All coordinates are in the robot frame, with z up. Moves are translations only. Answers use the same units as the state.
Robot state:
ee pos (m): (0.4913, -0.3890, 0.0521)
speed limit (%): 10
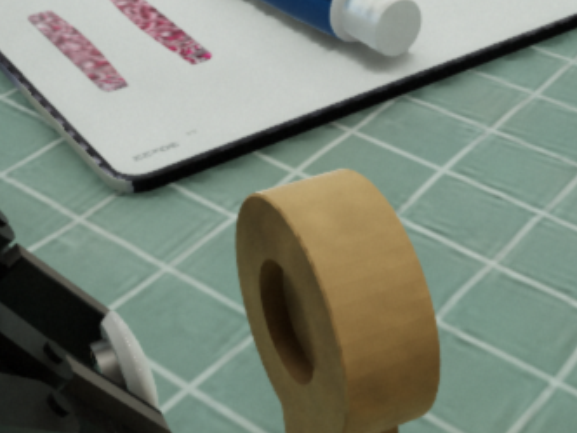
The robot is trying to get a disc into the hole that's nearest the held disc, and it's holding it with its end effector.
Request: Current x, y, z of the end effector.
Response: (0.4913, -0.3890, 0.0521)
